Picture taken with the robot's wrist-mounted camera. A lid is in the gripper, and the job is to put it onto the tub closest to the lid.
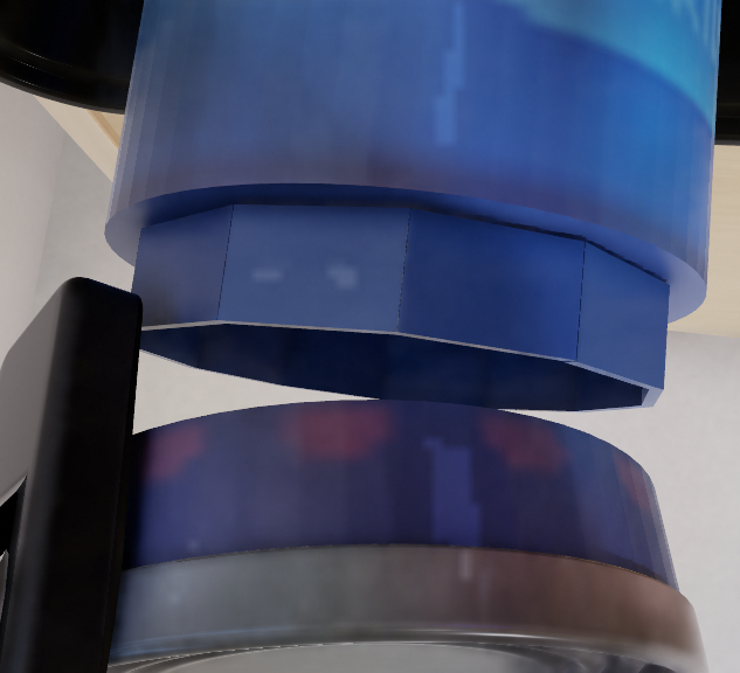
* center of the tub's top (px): [385, 378]
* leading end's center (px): [344, 539]
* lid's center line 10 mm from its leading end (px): [347, 623]
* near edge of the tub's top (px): [395, 337]
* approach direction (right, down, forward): [0.12, -0.98, 0.15]
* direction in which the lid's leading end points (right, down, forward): [-0.03, -0.84, 0.53]
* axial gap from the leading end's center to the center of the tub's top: 20.3 mm
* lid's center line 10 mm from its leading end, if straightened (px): [334, 624]
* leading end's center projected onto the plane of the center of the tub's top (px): [364, 375]
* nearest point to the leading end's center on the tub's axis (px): [366, 542]
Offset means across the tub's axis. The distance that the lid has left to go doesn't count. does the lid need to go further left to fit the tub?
no
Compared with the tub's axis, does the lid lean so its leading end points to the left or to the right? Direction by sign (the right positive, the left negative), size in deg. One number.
-8.6
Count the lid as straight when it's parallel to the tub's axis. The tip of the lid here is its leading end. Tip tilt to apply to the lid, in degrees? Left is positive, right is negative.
-8.6°
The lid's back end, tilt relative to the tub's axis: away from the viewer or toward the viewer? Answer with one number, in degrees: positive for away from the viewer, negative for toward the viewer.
-23.5
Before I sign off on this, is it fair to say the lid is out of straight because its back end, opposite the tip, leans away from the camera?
No
